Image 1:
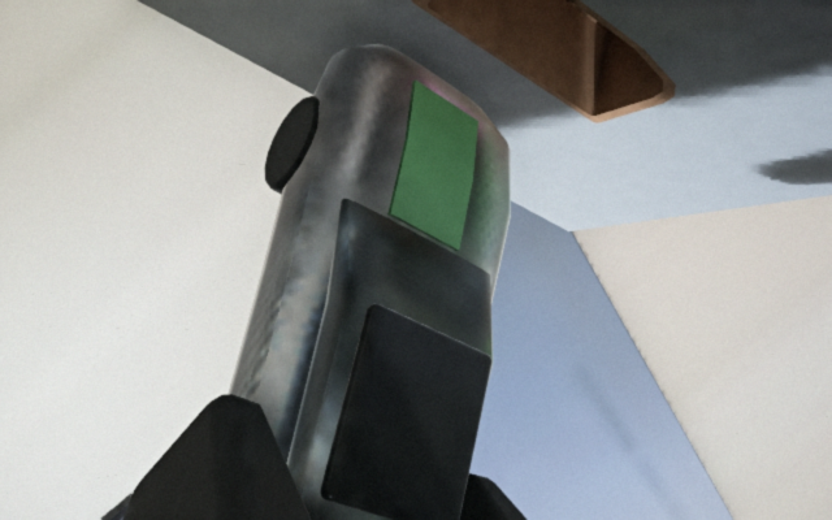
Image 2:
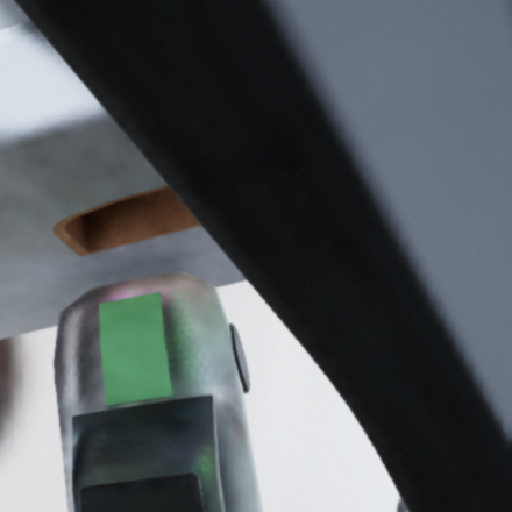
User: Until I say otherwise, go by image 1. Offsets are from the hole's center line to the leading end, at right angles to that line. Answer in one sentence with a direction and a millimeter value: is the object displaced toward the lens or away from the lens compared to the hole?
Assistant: It is displaced 3 mm away from the lens.
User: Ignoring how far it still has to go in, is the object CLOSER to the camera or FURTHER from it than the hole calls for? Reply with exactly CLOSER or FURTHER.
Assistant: FURTHER
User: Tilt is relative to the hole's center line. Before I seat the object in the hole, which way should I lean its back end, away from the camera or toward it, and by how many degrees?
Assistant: Away from the camera, by 3.8 degrees.
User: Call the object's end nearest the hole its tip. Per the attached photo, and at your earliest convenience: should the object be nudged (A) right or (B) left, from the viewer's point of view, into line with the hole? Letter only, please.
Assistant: A
